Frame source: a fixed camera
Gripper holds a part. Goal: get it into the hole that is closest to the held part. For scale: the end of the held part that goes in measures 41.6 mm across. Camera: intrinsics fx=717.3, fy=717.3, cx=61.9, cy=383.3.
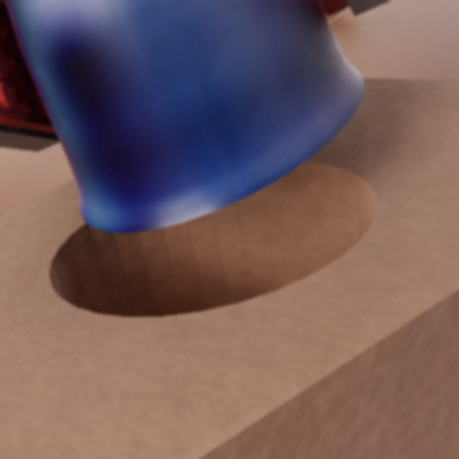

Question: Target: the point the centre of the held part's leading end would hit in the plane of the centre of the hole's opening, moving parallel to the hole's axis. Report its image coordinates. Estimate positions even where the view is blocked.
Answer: (222, 206)
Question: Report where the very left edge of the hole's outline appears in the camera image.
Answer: (49, 267)
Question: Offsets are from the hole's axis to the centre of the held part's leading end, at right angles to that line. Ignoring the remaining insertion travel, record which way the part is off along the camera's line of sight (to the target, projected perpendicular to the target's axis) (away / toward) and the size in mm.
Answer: Away, 7 mm
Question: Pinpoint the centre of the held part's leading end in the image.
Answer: (209, 142)
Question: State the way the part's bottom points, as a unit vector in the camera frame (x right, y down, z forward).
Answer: [0.47, 0.70, 0.53]
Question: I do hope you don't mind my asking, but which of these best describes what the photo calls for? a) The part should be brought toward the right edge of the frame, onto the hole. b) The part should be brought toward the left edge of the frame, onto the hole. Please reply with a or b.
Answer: b
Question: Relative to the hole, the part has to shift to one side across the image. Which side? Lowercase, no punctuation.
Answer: left
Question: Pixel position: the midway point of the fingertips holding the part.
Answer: (162, 55)
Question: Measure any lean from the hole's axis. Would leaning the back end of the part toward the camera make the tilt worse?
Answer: Yes
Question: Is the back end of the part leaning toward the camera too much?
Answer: Yes
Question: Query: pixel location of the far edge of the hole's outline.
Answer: (193, 174)
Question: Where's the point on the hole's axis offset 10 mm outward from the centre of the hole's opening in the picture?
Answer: (188, 162)
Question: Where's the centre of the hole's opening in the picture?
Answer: (202, 229)
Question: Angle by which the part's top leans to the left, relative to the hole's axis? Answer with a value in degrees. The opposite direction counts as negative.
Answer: 11
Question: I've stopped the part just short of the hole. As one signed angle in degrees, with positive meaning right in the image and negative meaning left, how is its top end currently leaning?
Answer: -11°
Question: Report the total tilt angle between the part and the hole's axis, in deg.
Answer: 11°
